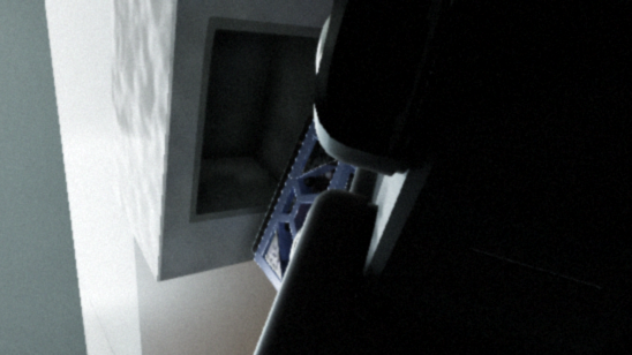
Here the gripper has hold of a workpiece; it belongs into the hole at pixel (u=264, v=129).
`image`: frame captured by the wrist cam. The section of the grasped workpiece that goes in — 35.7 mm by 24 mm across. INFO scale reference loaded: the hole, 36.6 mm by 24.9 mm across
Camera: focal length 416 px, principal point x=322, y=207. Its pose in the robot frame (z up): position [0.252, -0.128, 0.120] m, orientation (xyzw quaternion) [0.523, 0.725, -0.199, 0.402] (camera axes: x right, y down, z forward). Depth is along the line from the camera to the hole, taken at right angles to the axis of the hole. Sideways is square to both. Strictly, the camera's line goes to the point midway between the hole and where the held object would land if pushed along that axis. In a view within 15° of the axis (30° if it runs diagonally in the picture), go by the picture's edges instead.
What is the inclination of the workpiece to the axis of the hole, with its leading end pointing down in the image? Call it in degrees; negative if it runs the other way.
+0.1

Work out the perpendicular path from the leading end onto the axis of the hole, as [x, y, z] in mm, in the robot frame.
[-14.7, 2.7, 15.4]

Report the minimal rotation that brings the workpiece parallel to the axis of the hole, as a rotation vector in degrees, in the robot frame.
[0, 0, 0]

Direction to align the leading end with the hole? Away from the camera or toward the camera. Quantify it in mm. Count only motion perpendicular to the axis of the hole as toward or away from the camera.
21.3 mm toward

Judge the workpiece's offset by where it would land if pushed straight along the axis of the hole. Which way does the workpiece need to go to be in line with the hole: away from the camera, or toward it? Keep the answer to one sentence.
It needs to go toward the camera.

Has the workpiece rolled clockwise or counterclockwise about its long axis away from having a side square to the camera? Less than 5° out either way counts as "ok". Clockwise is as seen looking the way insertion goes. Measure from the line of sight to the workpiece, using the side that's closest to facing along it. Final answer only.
Counterclockwise

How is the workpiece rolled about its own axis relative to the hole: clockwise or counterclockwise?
Clockwise

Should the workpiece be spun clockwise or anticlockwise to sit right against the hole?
anticlockwise

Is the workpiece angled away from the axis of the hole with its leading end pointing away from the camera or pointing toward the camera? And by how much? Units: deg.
0.1° toward

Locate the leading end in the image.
x=313, y=189

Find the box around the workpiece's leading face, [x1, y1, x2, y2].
[248, 109, 377, 250]

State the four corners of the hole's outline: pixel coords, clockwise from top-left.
x=214, y=22, x=337, y=40, x=297, y=200, x=194, y=215

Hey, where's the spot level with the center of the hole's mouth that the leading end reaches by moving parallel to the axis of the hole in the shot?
x=311, y=187
